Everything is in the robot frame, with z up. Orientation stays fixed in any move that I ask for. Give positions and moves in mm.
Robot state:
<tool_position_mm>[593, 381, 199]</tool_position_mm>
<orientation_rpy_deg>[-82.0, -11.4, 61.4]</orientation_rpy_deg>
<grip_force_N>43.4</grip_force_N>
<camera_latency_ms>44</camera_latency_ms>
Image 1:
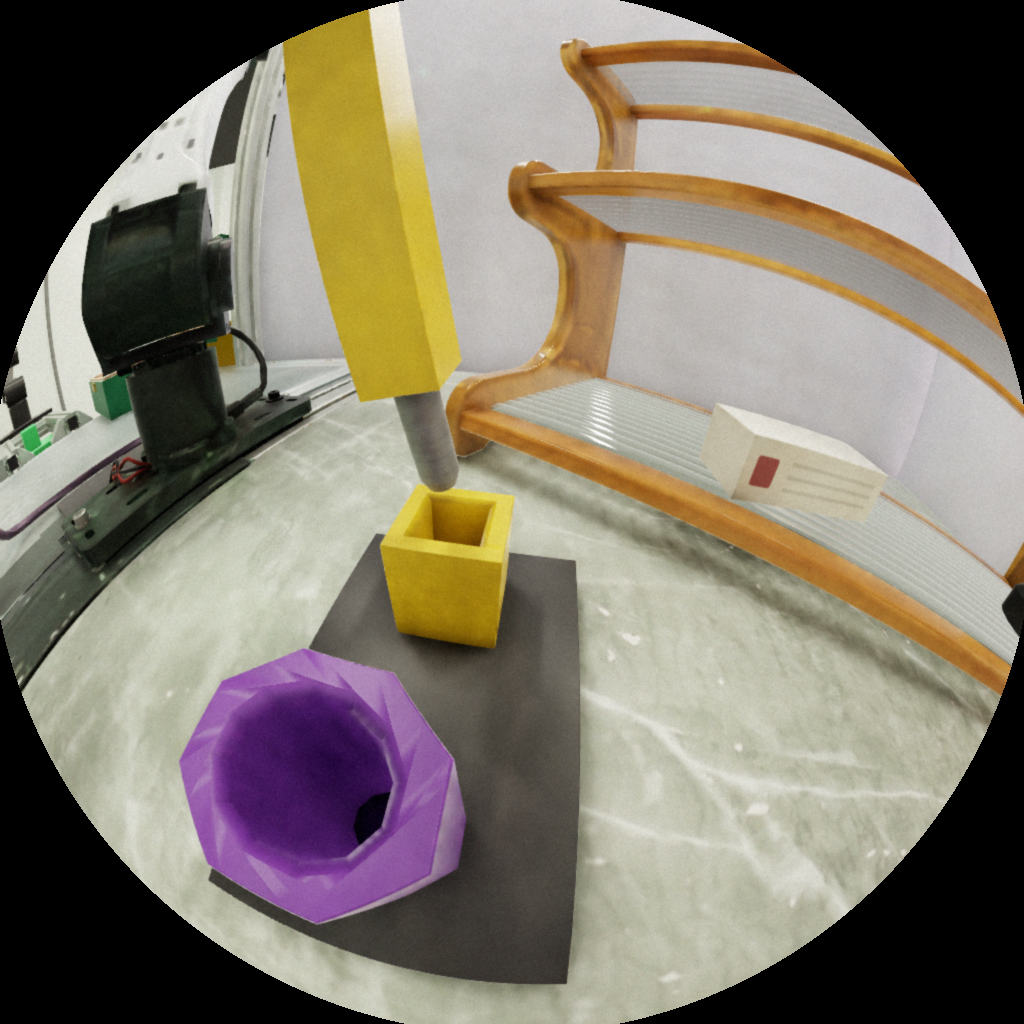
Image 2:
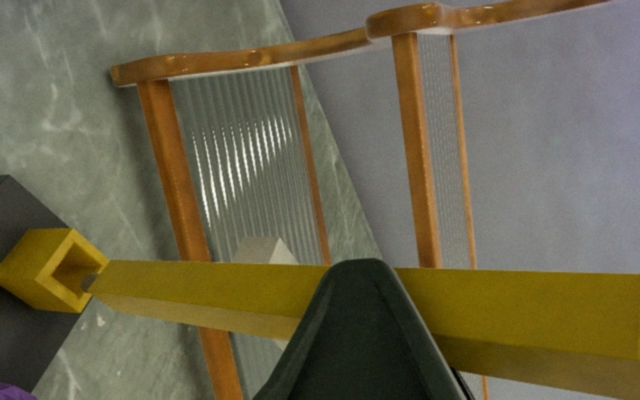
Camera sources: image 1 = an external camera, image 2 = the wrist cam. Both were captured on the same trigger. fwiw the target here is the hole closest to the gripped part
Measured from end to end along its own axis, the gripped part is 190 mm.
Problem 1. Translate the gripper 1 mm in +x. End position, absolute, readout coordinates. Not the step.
[594, 381, 199]
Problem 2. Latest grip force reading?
43.4 N
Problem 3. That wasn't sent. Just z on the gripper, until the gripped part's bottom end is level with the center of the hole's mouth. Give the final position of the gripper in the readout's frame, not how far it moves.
[593, 381, 187]
